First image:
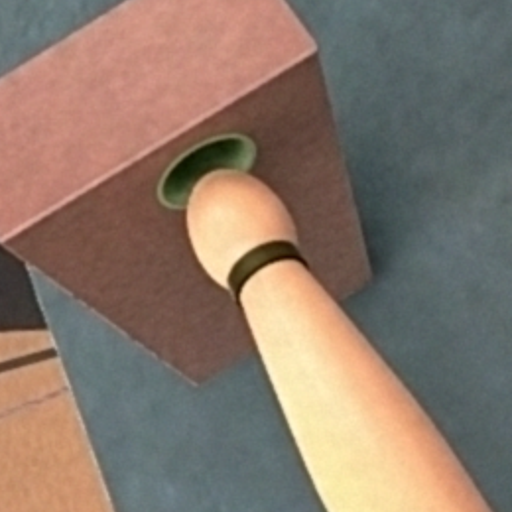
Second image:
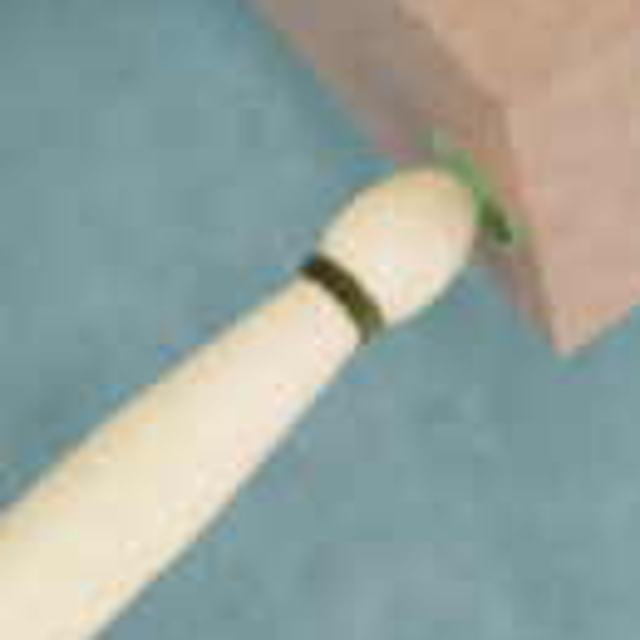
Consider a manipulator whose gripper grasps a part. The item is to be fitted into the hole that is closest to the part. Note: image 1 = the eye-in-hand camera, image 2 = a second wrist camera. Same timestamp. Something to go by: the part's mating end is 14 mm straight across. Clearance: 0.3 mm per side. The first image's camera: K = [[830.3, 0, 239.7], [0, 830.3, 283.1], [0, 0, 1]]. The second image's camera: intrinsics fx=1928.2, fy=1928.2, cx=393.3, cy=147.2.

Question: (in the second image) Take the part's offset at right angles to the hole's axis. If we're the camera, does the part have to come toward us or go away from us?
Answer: toward us
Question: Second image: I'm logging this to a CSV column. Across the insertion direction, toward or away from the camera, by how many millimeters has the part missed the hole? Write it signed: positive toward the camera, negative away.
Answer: -0.8
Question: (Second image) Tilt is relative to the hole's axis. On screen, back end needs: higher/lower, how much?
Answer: Higher, 9°
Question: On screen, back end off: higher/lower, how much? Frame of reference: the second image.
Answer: Lower, 9°
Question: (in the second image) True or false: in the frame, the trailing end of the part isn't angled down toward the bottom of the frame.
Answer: False
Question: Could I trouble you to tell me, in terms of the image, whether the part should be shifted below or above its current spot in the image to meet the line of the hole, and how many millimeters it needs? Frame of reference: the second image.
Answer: Below, 1.6 mm
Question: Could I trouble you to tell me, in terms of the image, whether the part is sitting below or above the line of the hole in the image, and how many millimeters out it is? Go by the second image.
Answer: Above, 1.6 mm
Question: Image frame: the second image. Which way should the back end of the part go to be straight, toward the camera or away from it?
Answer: Away from the camera, by 6°.
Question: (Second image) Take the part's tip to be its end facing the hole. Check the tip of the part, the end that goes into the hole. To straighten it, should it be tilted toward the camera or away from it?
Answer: Toward the camera
